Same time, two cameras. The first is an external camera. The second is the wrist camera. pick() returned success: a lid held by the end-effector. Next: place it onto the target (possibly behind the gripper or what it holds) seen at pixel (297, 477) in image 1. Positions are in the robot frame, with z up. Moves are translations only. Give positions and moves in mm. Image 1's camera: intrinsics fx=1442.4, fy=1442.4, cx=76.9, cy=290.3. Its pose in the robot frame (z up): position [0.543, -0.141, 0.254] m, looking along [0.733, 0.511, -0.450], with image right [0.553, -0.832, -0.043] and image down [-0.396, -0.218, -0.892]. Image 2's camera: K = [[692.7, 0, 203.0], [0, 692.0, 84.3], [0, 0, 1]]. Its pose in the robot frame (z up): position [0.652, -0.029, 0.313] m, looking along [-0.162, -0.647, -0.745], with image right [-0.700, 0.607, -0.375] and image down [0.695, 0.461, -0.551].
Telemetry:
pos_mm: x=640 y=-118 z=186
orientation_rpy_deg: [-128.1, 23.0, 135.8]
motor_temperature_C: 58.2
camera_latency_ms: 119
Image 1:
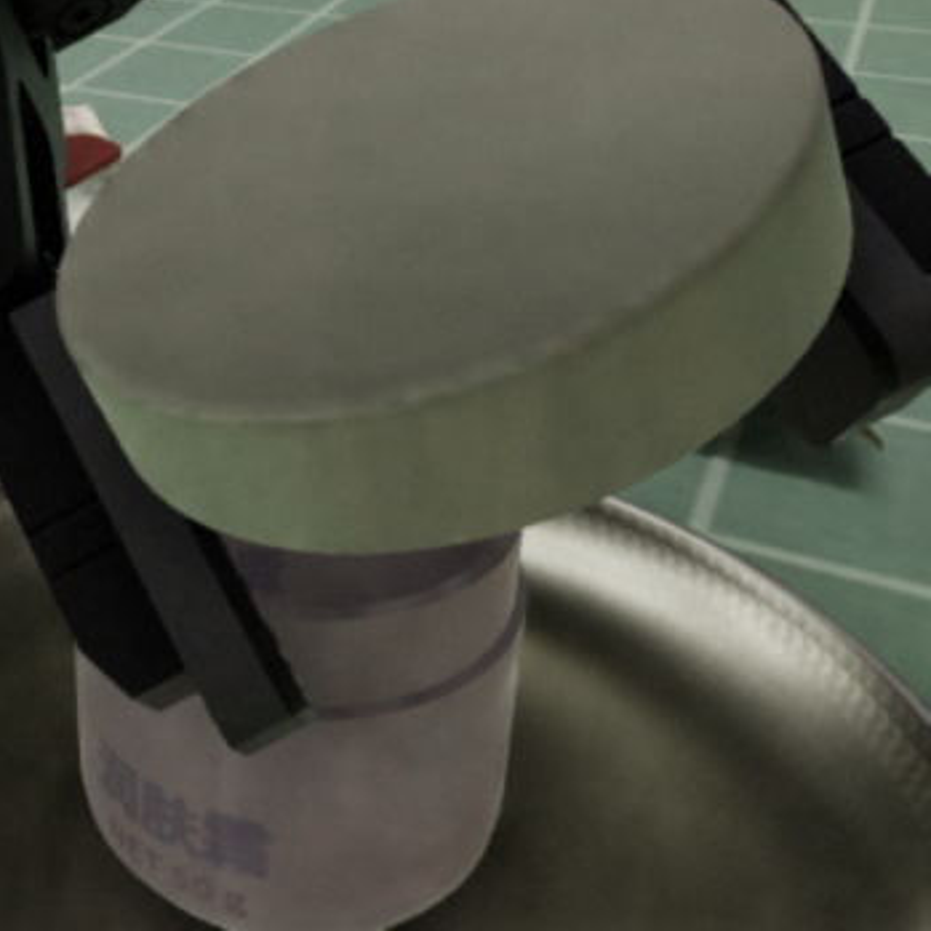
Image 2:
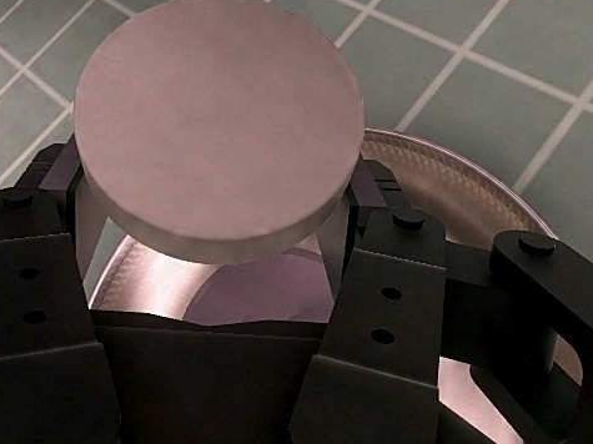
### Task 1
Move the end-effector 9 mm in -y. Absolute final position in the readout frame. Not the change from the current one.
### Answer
x=640 y=-127 z=186
